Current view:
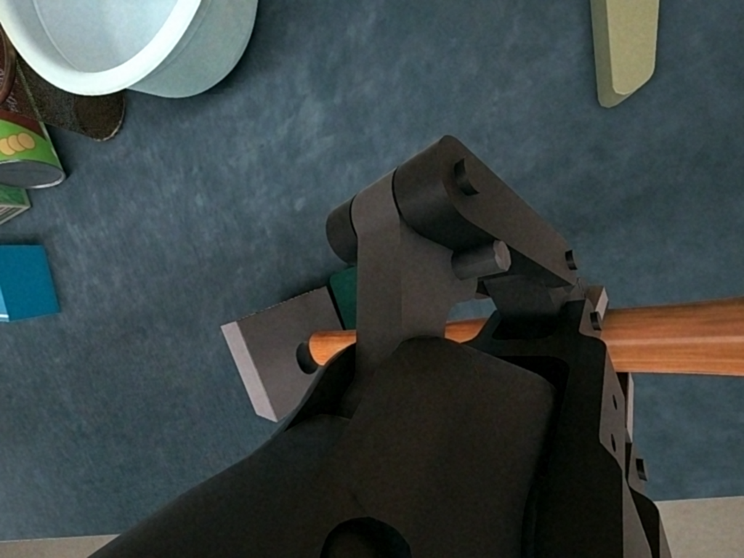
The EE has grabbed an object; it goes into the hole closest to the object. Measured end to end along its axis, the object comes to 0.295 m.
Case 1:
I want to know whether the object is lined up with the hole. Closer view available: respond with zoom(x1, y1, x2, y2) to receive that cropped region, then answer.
zoom(240, 280, 340, 380)
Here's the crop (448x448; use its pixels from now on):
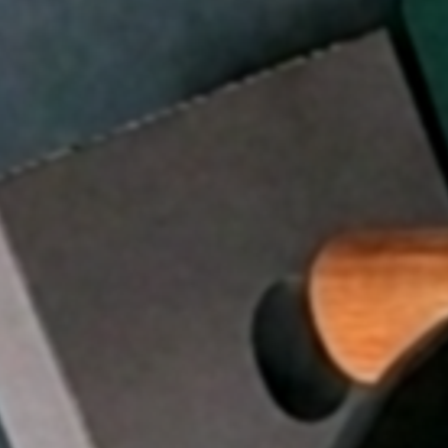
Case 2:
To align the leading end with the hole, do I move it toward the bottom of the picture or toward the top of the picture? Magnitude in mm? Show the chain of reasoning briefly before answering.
Leading end at (357, 306), hole at (304, 349)
Gap along the axis ≈ 19.1 mm
Pushed straight in, it lands at (307, 309)
Its miss has a component of 39.7 px toward the top of the picture
Scale that way ≈ 5.12 px/mm
Offset = 39.7 / 5.12 = 7.8 mm
Final answer: down, 7.8 mm
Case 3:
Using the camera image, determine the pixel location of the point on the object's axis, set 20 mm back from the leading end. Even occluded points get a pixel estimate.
(416, 304)
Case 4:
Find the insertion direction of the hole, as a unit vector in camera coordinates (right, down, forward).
[-0.66, 0.21, 0.72]
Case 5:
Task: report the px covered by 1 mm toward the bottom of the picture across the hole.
5.2
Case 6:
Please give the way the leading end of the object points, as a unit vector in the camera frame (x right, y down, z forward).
[-0.67, 0.20, 0.71]
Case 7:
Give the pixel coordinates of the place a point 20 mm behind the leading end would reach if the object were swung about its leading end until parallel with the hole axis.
(415, 303)
